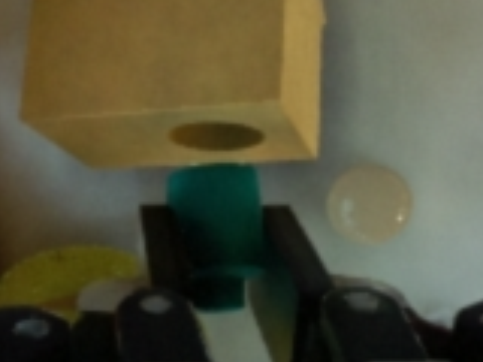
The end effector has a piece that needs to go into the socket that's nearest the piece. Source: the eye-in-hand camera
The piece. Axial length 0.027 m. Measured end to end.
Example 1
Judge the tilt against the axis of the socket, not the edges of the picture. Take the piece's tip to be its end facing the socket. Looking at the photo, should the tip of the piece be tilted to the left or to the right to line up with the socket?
To the right.

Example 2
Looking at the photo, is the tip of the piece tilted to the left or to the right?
To the left.

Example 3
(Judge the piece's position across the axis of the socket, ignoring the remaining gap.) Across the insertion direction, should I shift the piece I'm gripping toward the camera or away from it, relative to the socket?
I should shift it away from the camera.

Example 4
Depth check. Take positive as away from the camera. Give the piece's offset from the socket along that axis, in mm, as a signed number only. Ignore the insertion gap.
-6.0
